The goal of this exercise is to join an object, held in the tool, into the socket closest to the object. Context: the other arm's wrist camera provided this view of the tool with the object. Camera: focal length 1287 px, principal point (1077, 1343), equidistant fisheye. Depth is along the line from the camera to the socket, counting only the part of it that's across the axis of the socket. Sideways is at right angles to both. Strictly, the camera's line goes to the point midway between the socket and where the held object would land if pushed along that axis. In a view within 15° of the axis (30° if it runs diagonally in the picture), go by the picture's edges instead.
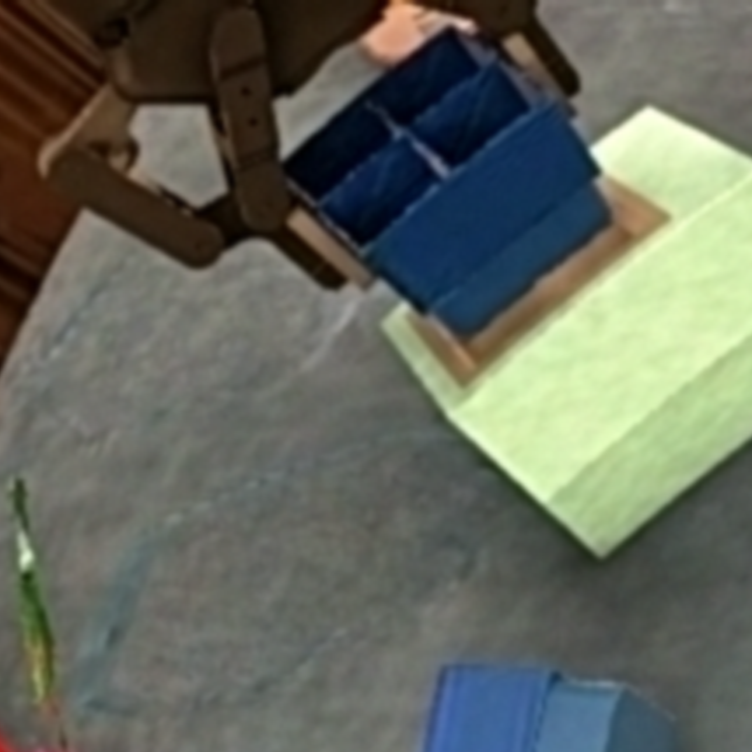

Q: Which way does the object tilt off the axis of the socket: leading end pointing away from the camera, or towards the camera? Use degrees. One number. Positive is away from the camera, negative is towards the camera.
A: 19
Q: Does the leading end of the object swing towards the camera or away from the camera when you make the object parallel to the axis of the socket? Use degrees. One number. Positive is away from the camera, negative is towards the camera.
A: -19
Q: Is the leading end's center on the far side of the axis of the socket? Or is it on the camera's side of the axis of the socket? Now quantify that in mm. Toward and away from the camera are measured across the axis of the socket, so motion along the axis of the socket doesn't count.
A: Unclear from this view: probably between 3.0 mm to the camera's side and 9.0 mm to the far side. I'd look again from closer, or from another side.
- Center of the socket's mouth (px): (527, 266)
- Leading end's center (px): (495, 235)
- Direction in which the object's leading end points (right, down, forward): [0.05, -0.20, 0.98]
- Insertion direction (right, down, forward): [0.26, 0.06, 0.96]
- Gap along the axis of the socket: 14.9 mm
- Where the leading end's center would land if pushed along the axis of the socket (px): (522, 265)
